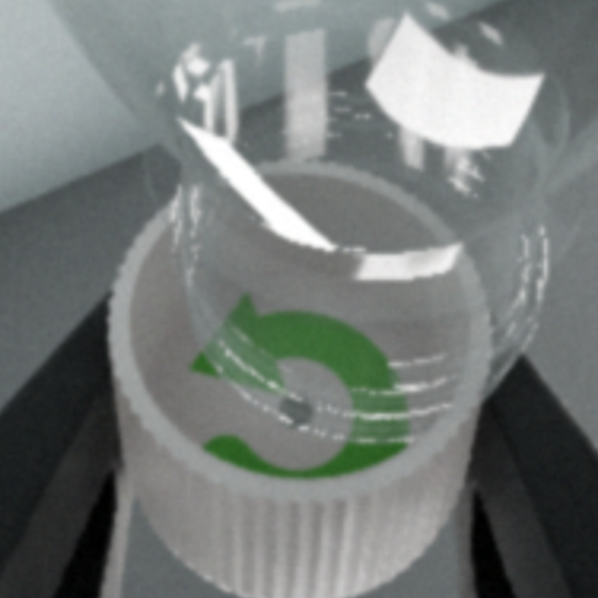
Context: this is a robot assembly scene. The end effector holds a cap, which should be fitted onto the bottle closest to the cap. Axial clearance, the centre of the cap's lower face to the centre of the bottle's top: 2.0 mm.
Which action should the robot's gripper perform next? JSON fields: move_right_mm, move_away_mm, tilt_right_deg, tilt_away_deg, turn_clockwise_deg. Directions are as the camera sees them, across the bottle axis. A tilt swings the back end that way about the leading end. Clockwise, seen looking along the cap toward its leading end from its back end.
{"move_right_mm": 4.5, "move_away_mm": 0.9, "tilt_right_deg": 1, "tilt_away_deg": -1, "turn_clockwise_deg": 0}
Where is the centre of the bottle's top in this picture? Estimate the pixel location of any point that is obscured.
(355, 283)
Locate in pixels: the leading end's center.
(299, 305)
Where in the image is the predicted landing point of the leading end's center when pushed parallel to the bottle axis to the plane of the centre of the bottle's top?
(300, 289)
